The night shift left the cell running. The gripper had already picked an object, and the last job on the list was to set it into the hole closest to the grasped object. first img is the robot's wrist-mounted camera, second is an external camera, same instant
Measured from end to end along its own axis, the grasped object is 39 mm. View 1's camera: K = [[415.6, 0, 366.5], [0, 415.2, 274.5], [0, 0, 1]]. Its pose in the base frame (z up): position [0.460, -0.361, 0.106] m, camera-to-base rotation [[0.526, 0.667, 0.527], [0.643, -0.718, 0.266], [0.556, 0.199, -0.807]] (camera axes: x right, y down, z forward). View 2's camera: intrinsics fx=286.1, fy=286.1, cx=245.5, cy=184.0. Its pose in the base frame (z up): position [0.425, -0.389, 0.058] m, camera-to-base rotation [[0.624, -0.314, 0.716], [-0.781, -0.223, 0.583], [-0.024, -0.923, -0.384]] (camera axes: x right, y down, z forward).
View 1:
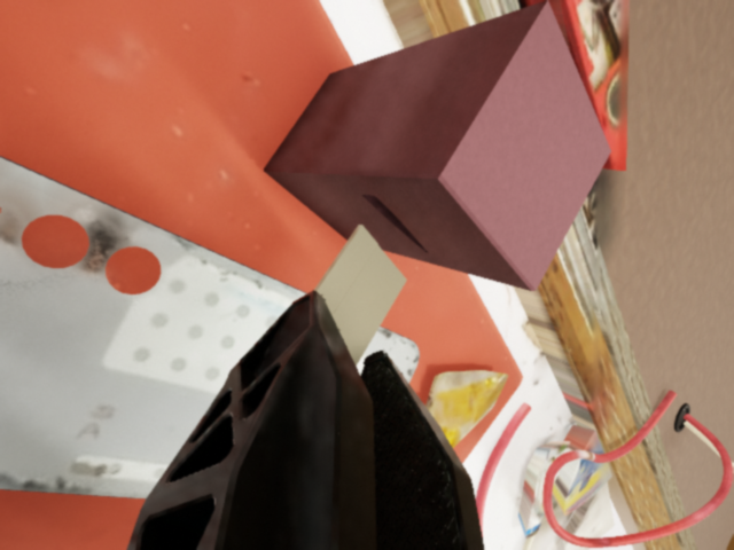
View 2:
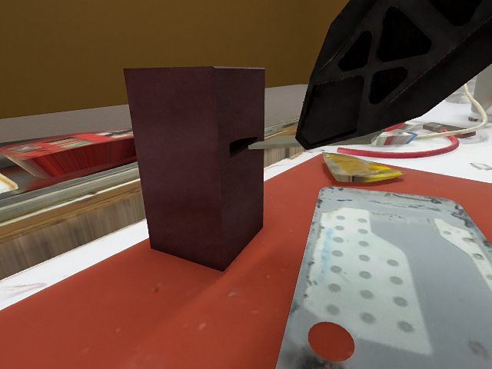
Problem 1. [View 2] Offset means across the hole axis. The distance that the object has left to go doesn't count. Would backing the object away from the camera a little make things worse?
No

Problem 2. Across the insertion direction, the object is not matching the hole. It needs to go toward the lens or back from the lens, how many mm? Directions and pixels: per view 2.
Back from the lens, 1.0 mm.

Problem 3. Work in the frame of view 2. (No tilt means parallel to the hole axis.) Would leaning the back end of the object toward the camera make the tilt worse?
Yes

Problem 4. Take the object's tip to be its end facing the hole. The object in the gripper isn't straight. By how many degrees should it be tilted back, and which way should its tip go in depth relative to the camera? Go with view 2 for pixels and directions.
10°, tip toward the camera

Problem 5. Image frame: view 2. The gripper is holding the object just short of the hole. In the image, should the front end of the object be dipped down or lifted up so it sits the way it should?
up

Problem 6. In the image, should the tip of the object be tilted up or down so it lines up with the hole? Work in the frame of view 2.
up
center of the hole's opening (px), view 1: (399, 225)
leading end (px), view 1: (384, 253)
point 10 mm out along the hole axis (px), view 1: (377, 261)
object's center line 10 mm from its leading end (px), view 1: (362, 288)
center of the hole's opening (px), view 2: (244, 143)
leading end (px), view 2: (263, 141)
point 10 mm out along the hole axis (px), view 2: (269, 146)
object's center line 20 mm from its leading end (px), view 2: (315, 138)
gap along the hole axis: 7.8 mm
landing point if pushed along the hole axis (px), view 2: (244, 139)
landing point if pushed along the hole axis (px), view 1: (402, 225)

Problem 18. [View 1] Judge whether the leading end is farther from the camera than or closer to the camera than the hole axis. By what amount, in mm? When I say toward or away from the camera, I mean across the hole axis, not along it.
1.7 mm closer

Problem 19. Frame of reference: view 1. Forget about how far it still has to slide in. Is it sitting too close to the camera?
Yes
